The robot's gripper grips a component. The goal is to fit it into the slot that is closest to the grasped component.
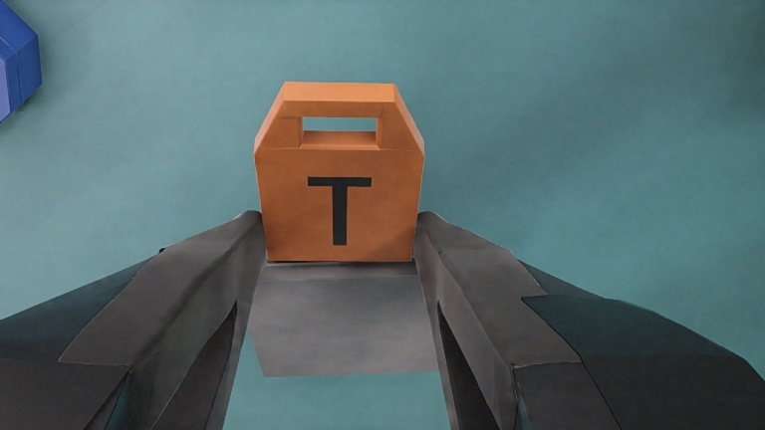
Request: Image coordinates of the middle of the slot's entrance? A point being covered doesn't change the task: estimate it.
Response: (340, 250)

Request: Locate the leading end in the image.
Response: (340, 253)

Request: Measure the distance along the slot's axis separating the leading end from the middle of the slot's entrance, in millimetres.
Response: 2.3 mm

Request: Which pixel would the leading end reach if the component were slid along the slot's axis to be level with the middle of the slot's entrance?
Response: (340, 259)

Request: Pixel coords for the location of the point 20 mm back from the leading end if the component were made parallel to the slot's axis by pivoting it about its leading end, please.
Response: (332, 194)

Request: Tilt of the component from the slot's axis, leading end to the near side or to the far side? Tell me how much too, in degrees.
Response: Far side, 1.3°

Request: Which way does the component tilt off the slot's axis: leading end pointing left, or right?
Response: Left

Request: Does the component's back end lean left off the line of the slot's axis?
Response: No

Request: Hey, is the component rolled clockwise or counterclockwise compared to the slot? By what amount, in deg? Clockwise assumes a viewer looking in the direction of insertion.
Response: Clockwise, 0.2°

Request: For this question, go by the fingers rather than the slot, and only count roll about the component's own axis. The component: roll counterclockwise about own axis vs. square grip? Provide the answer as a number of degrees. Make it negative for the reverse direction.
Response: -0.2
